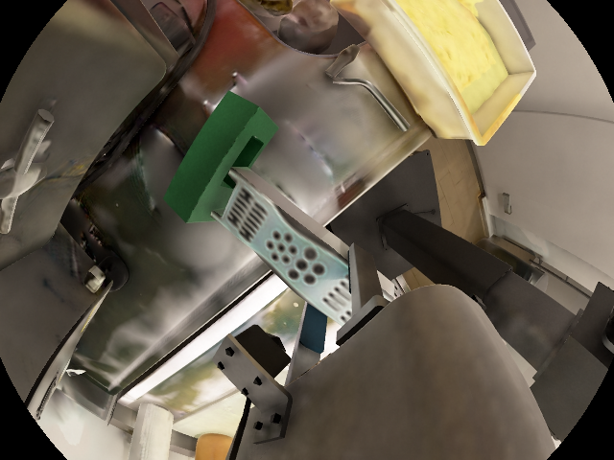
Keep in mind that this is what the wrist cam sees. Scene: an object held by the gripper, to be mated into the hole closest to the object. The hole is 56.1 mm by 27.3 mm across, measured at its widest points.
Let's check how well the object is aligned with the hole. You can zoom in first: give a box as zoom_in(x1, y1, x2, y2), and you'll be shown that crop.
zoom_in(110, 50, 390, 330)
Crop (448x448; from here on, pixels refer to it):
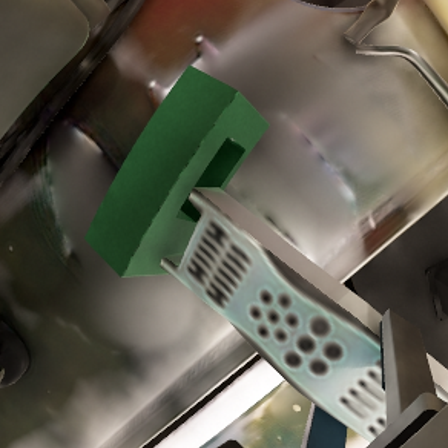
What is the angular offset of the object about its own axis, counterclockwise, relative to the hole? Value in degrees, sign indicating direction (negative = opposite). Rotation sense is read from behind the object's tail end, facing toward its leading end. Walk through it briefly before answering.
Across its leading end, its midline runs from (170, 262) to (206, 186)
Matched to the hole, that would run from (163, 264) to (213, 187)
So it's rolled about 15° counterclockwise
Answer: 15
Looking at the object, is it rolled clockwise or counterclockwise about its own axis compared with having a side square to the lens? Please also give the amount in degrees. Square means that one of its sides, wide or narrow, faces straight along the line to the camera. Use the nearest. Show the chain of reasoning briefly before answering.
Across its leading end, its midline runs from (170, 262) to (206, 186)
Square to the camera, that would run from (157, 262) to (217, 191)
So it's rolled about 30° counterclockwise
Answer: Counterclockwise, 30°
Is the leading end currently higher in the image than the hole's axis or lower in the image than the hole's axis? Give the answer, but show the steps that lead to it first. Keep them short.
Leading end at (187, 226), hole at (211, 181)
Gap along the axis ≈ 5.4 mm
Pushed straight in, it lands at (181, 221)
Its miss has a component of 50.0 px toward the bottom of the picture
Scale that way ≈ 1.69 px/mm
Offset = 50.0 / 1.69 = 29.6 mm
Answer: Lower
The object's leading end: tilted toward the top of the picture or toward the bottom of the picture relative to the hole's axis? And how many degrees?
Up, 1°
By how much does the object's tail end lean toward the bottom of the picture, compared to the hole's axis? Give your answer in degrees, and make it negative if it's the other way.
1
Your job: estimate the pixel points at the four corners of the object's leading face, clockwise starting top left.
(192, 187), (219, 186), (184, 259), (157, 267)
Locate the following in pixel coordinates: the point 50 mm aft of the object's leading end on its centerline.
(248, 279)
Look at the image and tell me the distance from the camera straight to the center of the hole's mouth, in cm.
22.2 cm
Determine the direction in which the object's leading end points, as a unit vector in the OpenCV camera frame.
[-0.77, -0.62, 0.13]
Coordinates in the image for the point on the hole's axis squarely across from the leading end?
(217, 186)
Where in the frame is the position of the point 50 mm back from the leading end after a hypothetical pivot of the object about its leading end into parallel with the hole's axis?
(249, 277)
